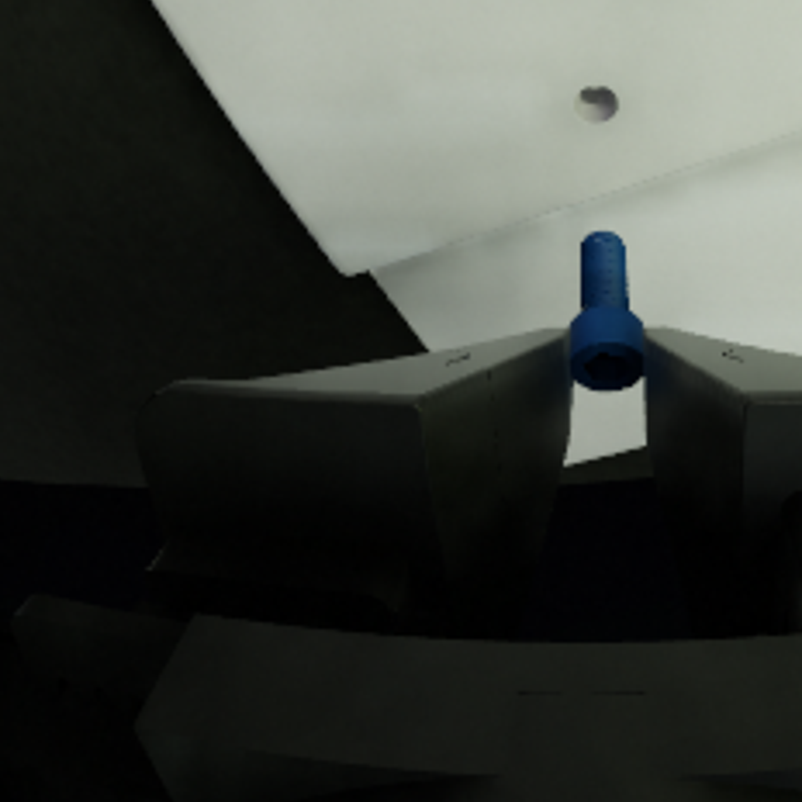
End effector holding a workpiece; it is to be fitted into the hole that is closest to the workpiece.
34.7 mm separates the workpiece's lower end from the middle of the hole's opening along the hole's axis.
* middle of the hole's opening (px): x=595, y=105
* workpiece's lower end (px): x=602, y=247
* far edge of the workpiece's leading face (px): x=603, y=263
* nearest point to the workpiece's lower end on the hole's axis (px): x=600, y=213
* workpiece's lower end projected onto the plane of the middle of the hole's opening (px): x=597, y=137
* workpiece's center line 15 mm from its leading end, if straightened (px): x=605, y=307

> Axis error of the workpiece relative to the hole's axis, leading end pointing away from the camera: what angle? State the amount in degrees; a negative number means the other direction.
-0.5

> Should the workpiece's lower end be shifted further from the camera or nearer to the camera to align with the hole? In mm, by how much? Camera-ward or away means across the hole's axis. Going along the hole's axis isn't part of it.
nearer, 7.9 mm
